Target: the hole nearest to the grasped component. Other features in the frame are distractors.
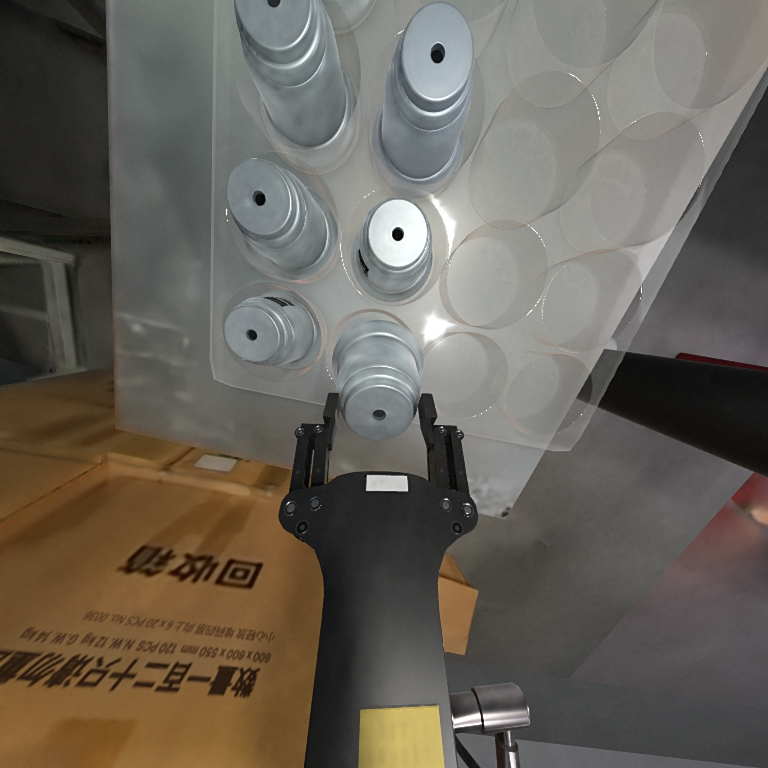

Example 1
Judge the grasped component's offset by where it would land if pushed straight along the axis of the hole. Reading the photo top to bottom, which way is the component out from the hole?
Toward the bottom

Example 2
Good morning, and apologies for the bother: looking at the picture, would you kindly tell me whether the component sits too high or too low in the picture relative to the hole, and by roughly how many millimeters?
Too low, by 4.7 mm

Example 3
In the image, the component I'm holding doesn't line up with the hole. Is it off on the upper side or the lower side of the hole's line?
lower

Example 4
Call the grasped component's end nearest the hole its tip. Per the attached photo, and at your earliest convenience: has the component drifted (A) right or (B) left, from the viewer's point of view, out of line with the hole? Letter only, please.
A

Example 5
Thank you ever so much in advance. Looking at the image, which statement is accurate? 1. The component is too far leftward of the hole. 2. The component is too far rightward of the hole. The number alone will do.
2

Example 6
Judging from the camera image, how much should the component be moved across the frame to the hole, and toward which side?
7.0 mm toward the left

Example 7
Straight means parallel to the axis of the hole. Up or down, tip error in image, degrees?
Up 13.1°

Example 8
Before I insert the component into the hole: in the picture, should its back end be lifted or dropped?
Lifted

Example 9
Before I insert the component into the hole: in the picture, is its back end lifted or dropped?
Dropped
